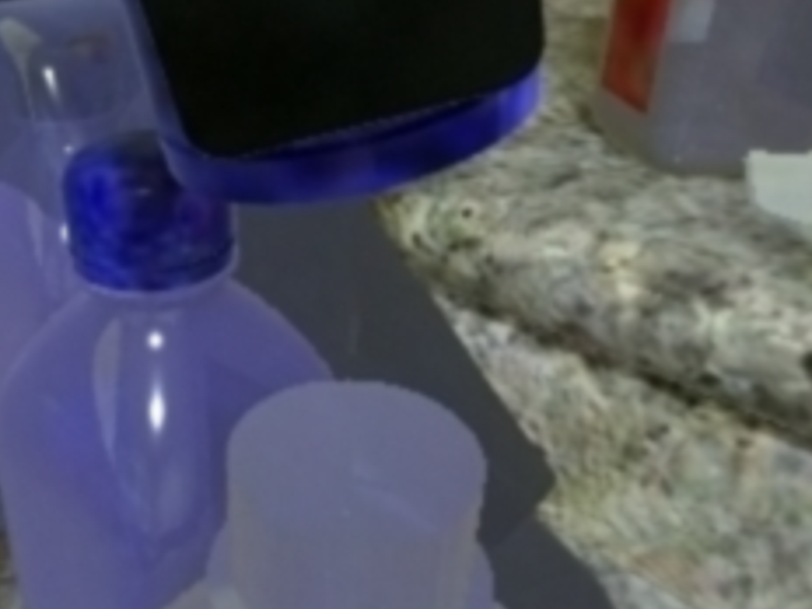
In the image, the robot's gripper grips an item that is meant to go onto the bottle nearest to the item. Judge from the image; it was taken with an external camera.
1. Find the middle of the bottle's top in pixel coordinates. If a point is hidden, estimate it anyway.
[353, 452]
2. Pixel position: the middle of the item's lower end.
[346, 116]
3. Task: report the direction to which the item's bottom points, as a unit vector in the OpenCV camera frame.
[0.26, 0.81, 0.52]
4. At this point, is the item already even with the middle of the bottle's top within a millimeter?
no
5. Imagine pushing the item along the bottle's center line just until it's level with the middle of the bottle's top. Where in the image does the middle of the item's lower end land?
[332, 443]
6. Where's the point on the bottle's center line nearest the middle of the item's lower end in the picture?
[372, 121]
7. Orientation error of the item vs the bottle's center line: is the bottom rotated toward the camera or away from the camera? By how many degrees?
3 degrees away
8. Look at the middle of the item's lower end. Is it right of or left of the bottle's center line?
left
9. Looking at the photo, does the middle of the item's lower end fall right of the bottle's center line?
no
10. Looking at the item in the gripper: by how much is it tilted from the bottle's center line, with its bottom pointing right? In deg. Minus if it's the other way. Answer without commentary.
12
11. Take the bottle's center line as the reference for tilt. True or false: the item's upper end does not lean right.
true
